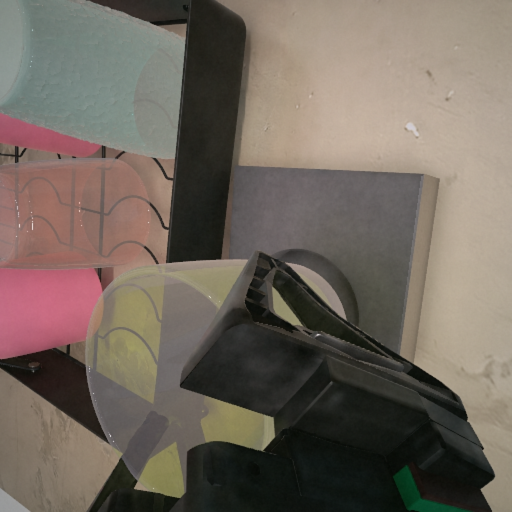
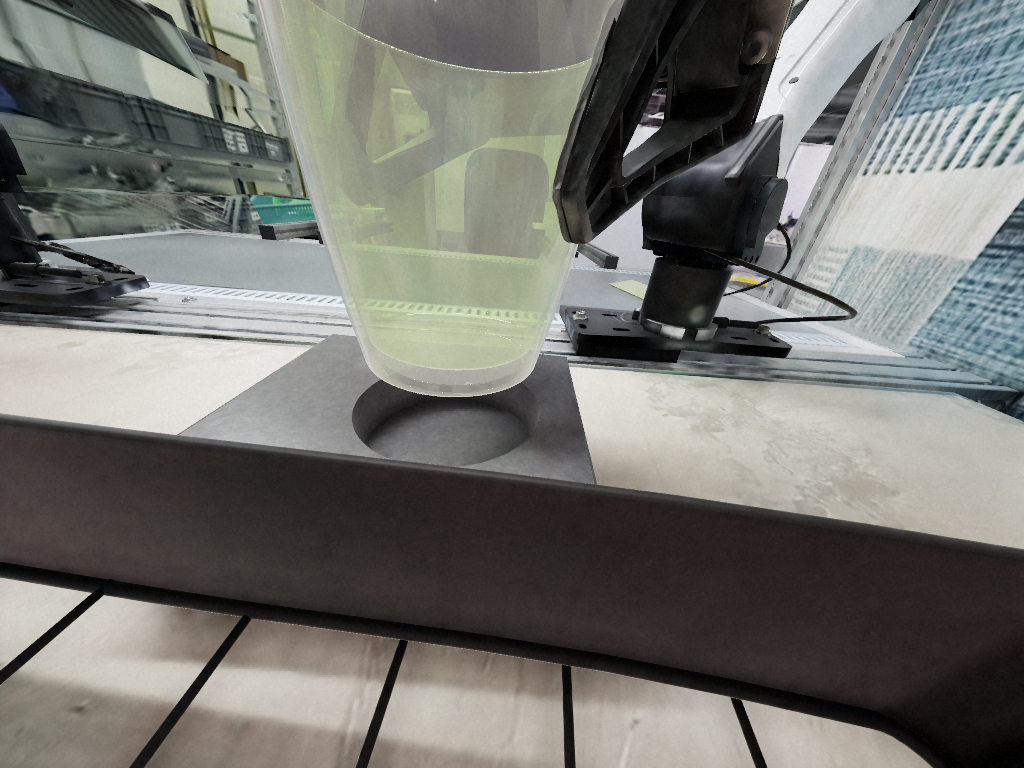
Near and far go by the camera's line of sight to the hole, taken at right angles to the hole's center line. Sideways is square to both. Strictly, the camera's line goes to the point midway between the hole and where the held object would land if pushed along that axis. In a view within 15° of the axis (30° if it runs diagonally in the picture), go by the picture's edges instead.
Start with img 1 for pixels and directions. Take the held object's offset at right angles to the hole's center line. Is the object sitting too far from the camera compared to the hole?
No
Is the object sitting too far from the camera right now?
No
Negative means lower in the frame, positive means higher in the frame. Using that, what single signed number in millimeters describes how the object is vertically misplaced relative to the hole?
-3.5 mm
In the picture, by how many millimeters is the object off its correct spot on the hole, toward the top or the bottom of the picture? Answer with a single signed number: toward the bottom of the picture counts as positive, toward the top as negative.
+3.5 mm
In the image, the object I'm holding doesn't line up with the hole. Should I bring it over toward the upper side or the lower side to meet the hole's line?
upper
